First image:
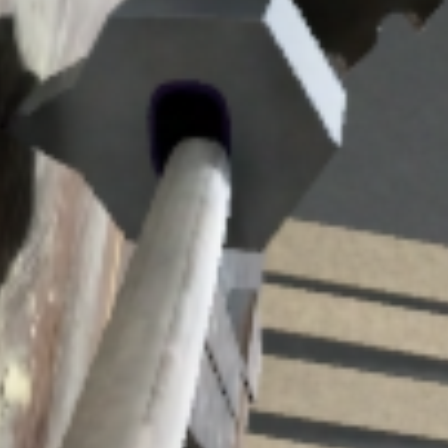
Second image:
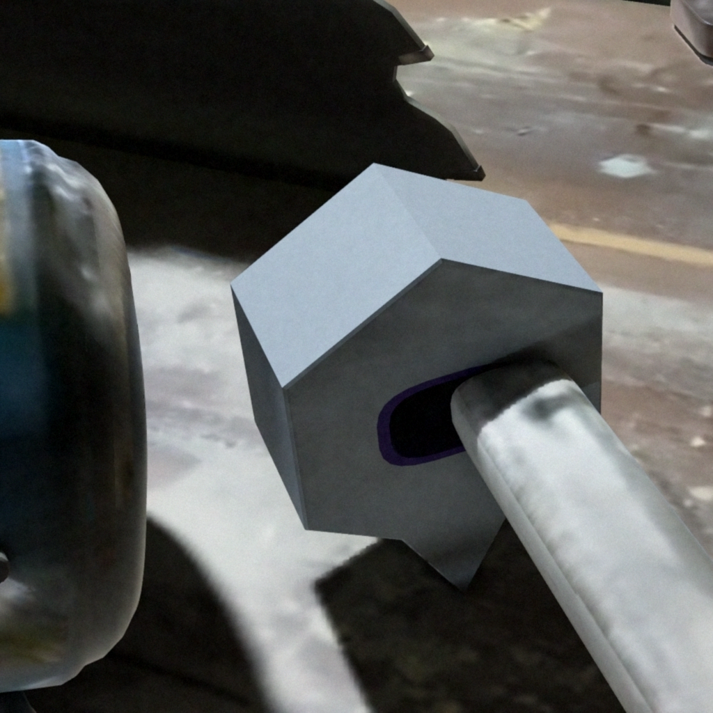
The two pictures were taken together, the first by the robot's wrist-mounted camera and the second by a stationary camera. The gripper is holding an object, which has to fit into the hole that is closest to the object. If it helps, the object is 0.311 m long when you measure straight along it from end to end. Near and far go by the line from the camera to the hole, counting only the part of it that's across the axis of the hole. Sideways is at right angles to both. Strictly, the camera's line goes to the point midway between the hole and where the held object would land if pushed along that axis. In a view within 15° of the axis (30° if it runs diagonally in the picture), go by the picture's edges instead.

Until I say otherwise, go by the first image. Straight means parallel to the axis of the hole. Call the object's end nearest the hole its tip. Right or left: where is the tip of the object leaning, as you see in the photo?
left

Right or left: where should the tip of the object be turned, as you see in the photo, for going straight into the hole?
right

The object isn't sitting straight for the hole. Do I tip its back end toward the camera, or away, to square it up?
Away

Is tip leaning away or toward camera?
away

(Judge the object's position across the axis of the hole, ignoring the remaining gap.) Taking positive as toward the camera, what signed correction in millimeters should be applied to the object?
+9 mm

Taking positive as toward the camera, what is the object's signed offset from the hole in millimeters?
-9 mm

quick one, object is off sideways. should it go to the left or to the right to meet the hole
to the left

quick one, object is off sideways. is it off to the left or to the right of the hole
to the right

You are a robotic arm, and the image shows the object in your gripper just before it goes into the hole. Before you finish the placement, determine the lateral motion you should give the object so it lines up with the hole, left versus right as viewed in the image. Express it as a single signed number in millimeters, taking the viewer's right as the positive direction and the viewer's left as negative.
-7 mm
